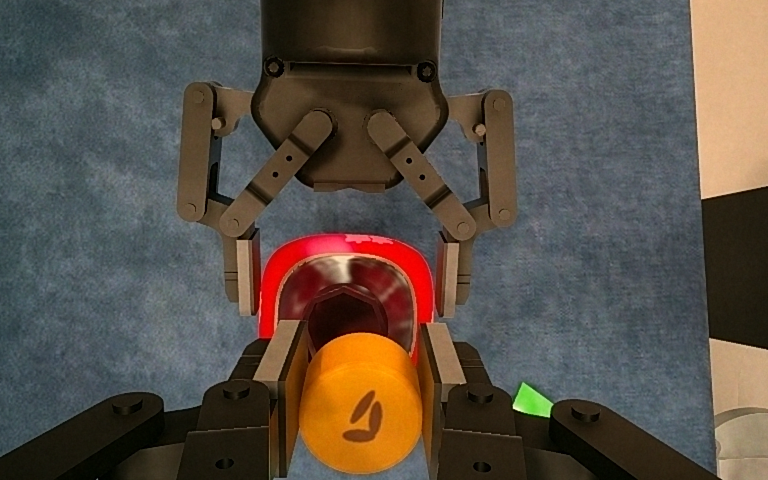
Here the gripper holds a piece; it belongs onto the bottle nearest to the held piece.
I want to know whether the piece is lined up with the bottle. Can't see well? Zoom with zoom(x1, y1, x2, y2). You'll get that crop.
zoom(160, 140, 500, 480)
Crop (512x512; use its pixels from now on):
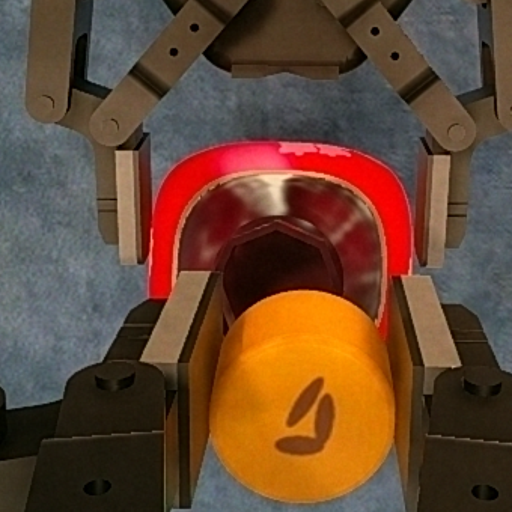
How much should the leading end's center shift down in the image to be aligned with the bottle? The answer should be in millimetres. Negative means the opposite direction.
-13.3
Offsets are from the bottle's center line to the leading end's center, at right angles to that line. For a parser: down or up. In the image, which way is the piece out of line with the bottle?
down
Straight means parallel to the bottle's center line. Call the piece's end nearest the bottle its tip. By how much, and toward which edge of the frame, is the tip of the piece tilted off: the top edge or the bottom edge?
17° toward the top edge
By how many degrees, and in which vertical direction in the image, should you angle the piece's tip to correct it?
17° down
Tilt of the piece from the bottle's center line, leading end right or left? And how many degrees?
Right, 1 degree
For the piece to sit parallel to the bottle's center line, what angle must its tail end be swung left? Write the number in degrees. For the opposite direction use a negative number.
-1
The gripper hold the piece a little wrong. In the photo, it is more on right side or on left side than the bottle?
Right side
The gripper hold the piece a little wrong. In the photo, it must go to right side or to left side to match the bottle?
Left side
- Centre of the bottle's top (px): (275, 290)
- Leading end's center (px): (303, 369)
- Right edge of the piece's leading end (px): (390, 369)
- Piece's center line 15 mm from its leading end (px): (303, 414)
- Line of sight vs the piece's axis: 28 degrees
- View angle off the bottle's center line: 6 degrees
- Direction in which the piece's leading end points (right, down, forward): [-0.03, -0.24, 0.97]
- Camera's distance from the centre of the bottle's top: 16.8 cm
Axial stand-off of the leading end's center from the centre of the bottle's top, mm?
Can't tell exactly when looking along the axis: about 0 to 15 mm. A side view would settle it.
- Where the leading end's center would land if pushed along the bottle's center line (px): (303, 363)
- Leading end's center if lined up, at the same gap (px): (274, 294)
